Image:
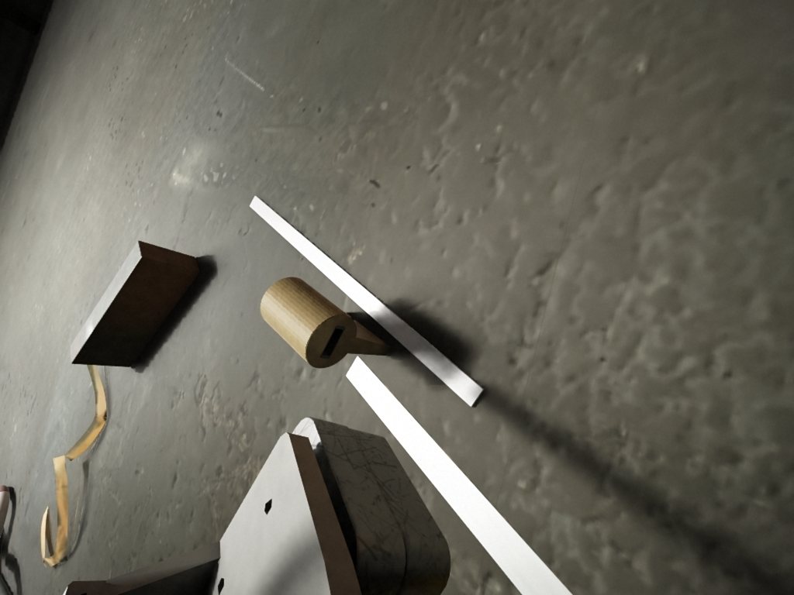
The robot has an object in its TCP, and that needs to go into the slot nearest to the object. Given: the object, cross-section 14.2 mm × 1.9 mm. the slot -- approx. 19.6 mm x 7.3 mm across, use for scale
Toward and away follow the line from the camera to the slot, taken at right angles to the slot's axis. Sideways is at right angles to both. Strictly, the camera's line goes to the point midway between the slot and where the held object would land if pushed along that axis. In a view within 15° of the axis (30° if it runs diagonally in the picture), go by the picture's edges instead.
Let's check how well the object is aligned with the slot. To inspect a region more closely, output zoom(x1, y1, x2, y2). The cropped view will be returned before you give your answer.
zoom(300, 300, 400, 400)
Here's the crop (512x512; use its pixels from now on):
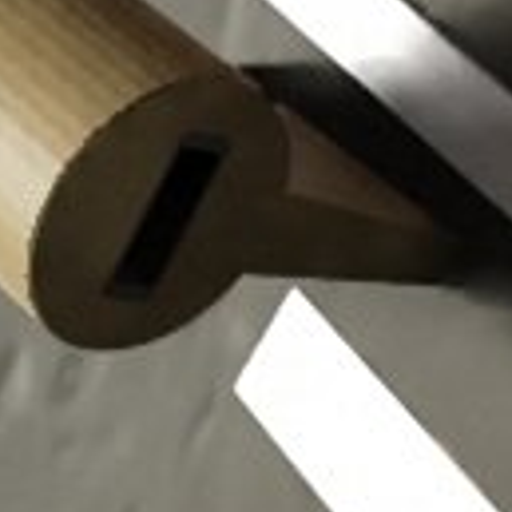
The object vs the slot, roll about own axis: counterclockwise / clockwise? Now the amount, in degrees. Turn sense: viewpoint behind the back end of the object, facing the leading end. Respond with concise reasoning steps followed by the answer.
Across its leading end, its midline runs from [240, 391] to [300, 289]
Matched to the slot, that would run from [241, 391] to [299, 289]
So it's rolled about 2° clockwise
Answer: 2 degrees clockwise
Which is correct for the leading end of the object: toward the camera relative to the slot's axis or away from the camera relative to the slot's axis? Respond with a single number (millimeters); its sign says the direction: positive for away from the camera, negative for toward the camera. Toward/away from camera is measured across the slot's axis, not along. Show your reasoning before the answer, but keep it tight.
Leading end at [270, 340], slot at [167, 217]
Gap along the axis ≈ 24.7 mm
Pushed straight in, it lands at [149, 233]
Its miss has a component of 2.8 px toward the camera
Scale that way ≈ 5.2 px/mm
Offset = 2.8 / 5.2 = 0.5 mm
Answer: -0.5
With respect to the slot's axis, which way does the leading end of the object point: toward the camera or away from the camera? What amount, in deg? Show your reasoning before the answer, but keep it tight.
If it were straight, the object would be seen about 54° from end-on
It's seen about 46° from end-on
Its back end leans 54 - 46 = 8° toward the camera, so its leading end points away from the camera
Answer: 8 degrees away
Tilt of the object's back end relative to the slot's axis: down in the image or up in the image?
down
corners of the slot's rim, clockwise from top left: [182, 145], [223, 153], [152, 288], [110, 283]
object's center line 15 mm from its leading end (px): [333, 414]
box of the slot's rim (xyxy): [110, 145, 223, 288]
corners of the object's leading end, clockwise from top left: [294, 287], [306, 291], [246, 392], [234, 389]
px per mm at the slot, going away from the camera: 5.2
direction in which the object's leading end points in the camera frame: [-0.55, -0.42, 0.73]
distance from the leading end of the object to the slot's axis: 2.9 mm
